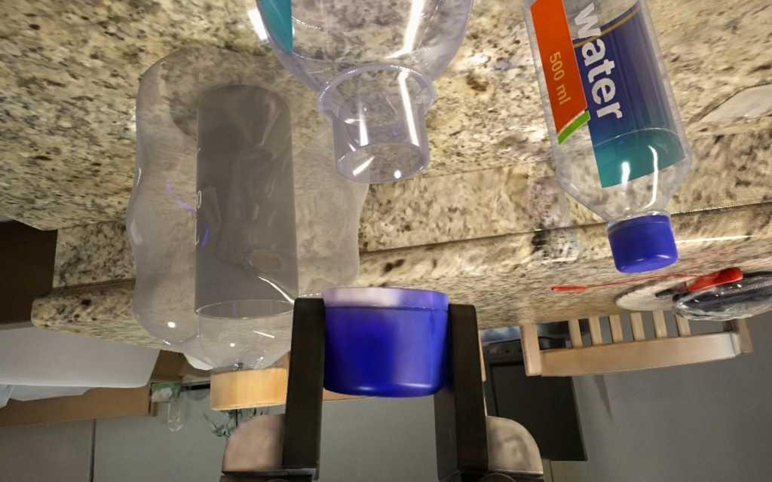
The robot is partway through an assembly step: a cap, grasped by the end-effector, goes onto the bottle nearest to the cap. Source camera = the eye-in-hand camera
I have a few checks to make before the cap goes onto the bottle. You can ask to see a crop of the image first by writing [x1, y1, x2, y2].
[220, 20, 580, 380]
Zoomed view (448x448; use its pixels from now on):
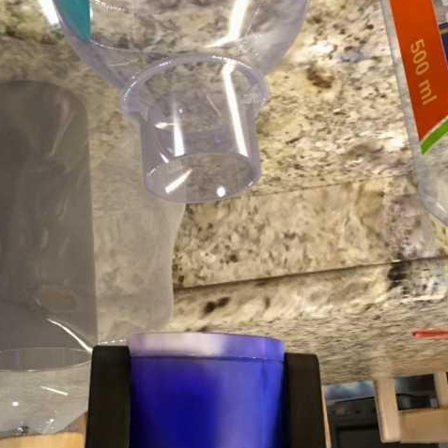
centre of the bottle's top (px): (203, 179)
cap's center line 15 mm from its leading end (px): (202, 417)
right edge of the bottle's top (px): (262, 173)
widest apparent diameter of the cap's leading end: 159 px
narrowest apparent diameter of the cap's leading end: 13 px
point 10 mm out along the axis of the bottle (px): (207, 222)
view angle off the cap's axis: 85.5°
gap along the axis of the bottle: 35 mm
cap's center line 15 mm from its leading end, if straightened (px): (212, 416)
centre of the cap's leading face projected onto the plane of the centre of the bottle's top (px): (189, 176)
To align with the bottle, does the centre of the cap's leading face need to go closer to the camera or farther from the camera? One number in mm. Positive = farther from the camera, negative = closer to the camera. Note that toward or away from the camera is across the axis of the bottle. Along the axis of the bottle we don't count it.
2
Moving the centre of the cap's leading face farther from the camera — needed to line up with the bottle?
yes
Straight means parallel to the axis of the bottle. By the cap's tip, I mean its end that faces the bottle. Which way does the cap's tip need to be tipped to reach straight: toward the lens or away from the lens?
Away from the lens, by 7.1°.
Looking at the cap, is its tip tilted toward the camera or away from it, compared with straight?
toward
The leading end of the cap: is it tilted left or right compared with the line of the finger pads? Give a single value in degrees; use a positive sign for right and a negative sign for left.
0.3
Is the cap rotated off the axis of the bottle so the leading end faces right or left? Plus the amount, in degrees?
7.4° right
